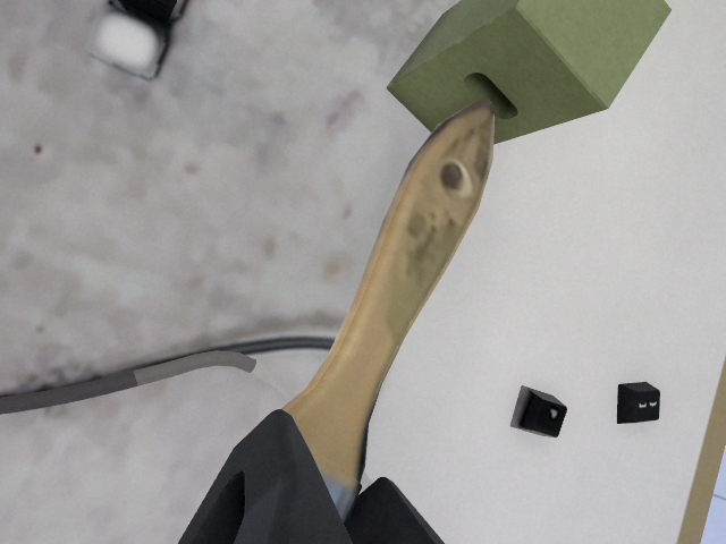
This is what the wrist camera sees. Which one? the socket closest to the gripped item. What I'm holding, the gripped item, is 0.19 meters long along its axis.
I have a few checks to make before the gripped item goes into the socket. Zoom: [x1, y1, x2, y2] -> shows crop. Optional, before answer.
[370, 60, 600, 290]
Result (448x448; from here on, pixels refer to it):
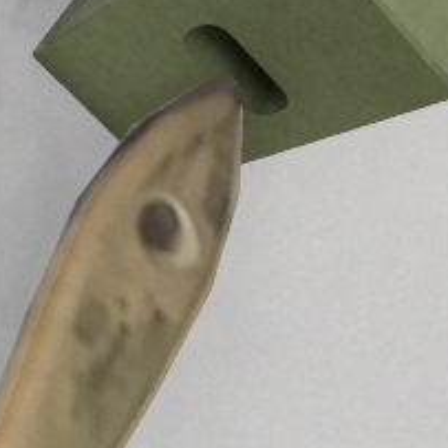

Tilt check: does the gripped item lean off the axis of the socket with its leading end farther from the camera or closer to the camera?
Farther

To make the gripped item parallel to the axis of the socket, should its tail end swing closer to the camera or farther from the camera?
Farther
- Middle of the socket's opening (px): [234, 71]
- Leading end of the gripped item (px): [224, 84]
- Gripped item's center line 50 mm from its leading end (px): [107, 333]
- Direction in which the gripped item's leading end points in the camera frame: [0.40, -0.78, 0.47]
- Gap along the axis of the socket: 3.1 mm
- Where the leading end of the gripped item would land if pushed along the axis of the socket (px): [235, 69]
